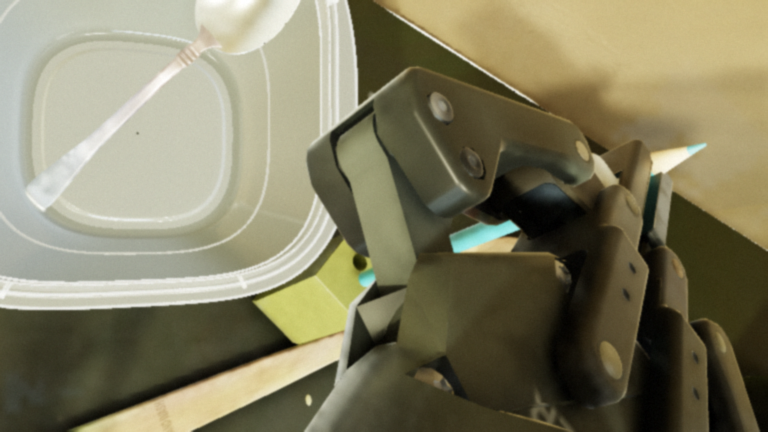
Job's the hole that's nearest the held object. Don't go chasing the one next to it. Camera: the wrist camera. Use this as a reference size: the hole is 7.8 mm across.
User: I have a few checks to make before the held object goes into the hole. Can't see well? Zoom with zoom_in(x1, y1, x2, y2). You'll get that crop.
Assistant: zoom_in(310, 230, 410, 330)
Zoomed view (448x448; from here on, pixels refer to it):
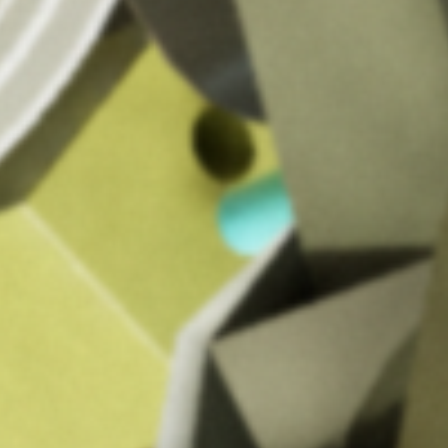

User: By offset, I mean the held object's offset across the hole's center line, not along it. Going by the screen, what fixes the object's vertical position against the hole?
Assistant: Bring it higher

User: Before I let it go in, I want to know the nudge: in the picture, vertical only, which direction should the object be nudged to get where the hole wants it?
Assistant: Up

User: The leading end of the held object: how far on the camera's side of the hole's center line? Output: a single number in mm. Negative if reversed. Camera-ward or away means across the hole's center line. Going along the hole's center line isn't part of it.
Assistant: 4.6

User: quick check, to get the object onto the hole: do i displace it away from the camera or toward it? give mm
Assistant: away from the camera, 4.6 mm
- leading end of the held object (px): (241, 222)
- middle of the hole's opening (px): (223, 144)
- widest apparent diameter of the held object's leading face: 75 px
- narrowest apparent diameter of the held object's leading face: 58 px
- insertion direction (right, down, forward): [-0.63, 0.31, 0.72]
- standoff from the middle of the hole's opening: 3.6 mm
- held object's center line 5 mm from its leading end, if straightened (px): (273, 209)
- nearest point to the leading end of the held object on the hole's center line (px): (245, 134)
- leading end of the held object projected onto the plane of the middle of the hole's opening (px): (219, 230)
